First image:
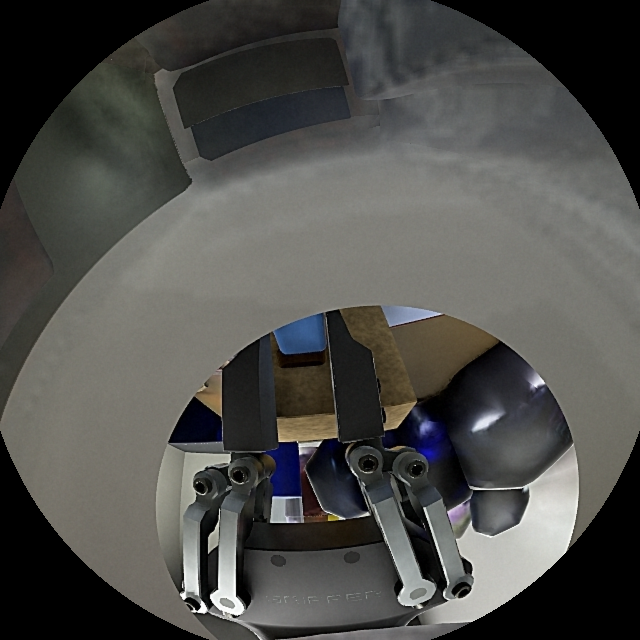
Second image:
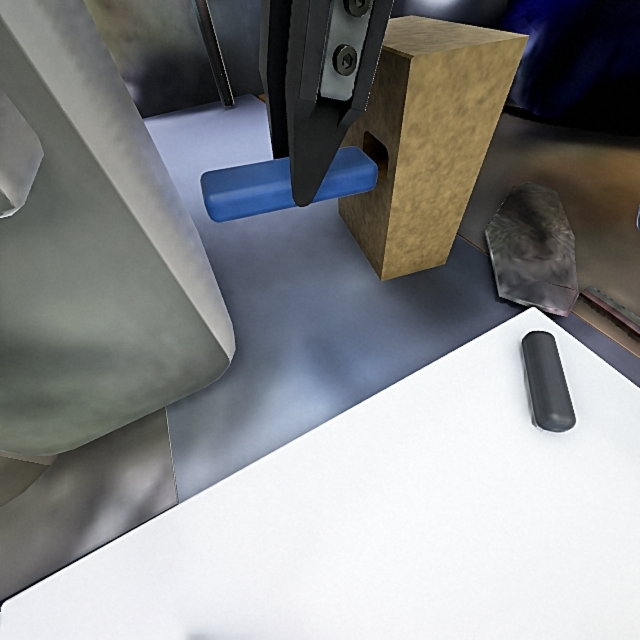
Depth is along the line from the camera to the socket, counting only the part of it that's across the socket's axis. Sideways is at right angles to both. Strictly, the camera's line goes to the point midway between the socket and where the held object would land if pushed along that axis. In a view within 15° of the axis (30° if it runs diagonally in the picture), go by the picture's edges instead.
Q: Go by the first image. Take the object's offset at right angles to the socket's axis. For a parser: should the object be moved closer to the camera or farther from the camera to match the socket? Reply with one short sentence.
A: It should be moved closer to the camera.

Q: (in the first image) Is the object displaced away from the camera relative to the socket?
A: Yes

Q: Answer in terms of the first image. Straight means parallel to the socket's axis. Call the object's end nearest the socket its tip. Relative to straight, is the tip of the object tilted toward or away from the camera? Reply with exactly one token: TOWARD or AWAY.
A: AWAY

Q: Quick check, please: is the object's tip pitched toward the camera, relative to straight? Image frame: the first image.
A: No

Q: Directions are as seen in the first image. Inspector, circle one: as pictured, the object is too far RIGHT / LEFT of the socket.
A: Right

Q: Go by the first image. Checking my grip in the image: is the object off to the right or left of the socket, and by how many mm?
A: Right, 2 mm

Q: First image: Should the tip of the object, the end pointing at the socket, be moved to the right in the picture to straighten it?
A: No

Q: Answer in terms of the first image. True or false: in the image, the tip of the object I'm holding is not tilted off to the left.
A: True

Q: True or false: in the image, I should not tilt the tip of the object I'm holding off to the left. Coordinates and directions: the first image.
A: False
